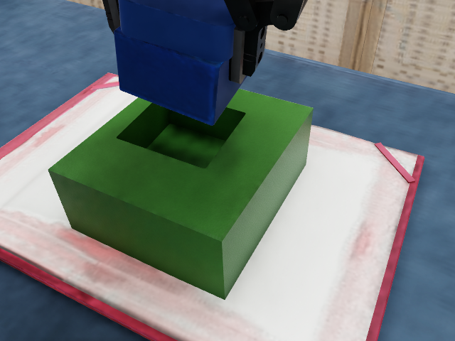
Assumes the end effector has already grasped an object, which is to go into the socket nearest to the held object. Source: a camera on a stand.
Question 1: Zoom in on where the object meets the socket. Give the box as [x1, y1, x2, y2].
[50, 20, 310, 280]
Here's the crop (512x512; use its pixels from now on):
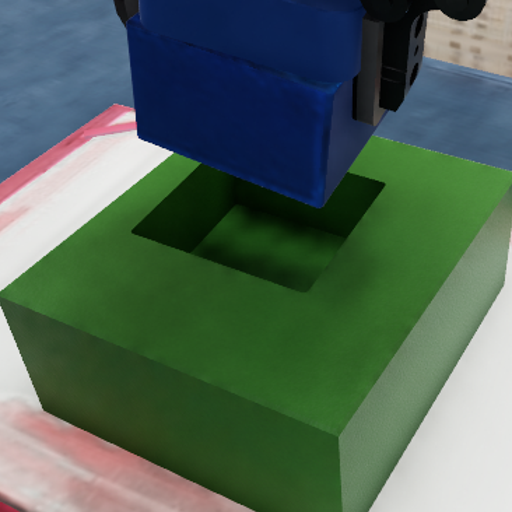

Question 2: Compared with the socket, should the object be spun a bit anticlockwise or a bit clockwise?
clockwise

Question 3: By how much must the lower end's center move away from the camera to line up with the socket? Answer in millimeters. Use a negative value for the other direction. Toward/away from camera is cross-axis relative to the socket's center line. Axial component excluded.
-2.2

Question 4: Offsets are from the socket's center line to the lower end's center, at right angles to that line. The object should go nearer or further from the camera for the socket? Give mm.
Nearer, 2.2 mm.

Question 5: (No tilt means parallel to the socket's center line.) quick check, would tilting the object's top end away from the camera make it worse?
no

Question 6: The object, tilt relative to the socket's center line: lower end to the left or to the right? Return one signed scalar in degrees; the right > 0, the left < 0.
-6

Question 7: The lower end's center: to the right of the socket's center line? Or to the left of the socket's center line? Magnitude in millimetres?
5.0 mm right

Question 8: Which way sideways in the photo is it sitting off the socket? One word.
right

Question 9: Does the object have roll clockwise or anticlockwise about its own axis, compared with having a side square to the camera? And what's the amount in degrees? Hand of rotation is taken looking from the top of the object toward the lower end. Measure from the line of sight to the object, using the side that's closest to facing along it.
28° clockwise

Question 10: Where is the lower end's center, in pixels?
(268, 124)

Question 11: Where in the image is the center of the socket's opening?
(262, 207)

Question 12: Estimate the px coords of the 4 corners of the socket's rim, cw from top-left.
(120, 229), (228, 138), (396, 185), (304, 293)

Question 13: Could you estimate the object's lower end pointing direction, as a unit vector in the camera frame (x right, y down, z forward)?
[-0.09, 0.70, 0.71]

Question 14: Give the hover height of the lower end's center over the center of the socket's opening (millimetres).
29.5

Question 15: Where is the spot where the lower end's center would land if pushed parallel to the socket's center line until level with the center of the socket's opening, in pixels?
(276, 201)
